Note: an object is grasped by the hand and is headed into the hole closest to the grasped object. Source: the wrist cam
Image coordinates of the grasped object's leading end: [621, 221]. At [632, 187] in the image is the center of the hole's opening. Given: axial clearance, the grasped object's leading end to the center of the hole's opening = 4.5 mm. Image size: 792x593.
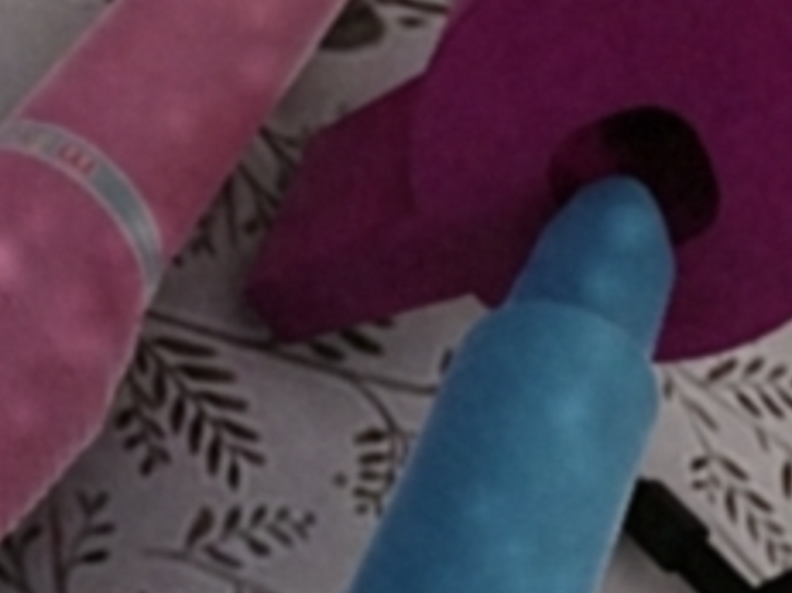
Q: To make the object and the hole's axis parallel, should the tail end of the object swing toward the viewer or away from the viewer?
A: Toward
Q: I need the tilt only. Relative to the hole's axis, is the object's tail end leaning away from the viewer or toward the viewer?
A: Away
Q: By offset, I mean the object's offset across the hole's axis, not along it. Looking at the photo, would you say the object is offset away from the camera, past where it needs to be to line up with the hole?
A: Yes
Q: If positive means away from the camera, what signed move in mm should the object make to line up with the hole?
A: -2.9 mm
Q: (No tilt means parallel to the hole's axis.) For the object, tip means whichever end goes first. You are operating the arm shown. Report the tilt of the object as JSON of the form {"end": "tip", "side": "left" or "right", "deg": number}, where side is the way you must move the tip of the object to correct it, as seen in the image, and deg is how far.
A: {"end": "tip", "side": "left", "deg": 4}
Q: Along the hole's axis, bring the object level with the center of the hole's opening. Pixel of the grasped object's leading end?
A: [627, 202]
